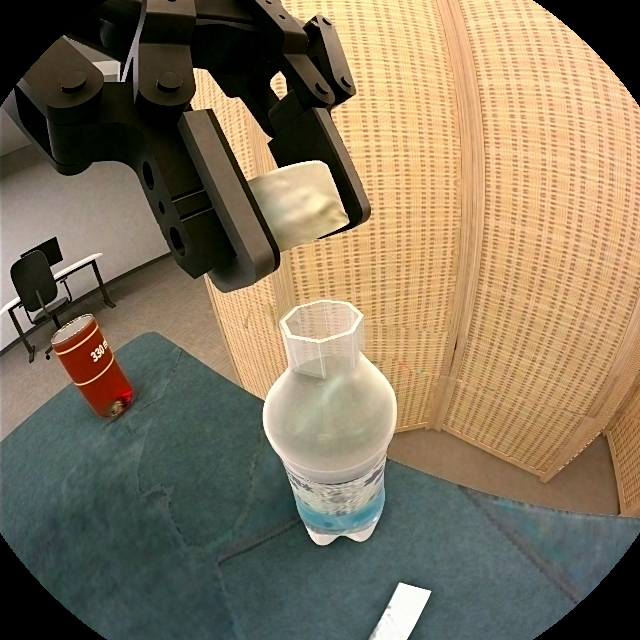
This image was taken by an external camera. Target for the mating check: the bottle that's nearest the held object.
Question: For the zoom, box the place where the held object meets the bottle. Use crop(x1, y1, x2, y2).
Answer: crop(140, 110, 440, 410)
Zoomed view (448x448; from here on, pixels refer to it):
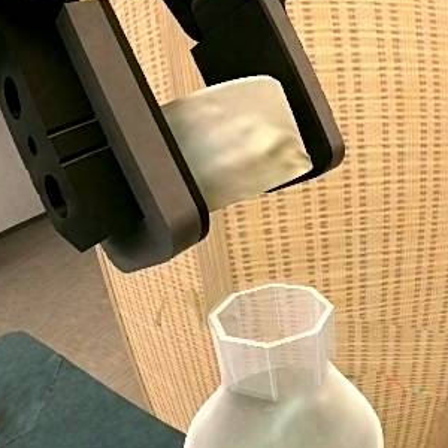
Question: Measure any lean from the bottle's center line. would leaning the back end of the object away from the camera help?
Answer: no
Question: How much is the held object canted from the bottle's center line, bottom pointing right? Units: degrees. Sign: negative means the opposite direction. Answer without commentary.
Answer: 12
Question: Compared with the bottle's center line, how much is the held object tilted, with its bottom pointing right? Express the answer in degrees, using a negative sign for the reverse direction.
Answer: 12
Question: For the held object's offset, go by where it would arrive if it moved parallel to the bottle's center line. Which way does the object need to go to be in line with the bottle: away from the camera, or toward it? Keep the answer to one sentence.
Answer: It needs to go away from the camera.
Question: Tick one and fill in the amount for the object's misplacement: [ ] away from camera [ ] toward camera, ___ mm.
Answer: Toward camera, 1.8 mm
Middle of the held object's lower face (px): [227, 195]
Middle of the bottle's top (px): [270, 311]
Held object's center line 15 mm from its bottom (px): [197, 117]
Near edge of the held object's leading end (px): [222, 208]
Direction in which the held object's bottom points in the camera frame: [0.33, 0.86, 0.40]
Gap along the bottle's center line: 25.7 mm
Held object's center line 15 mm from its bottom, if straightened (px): [215, 112]
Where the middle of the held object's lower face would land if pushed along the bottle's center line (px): [247, 318]
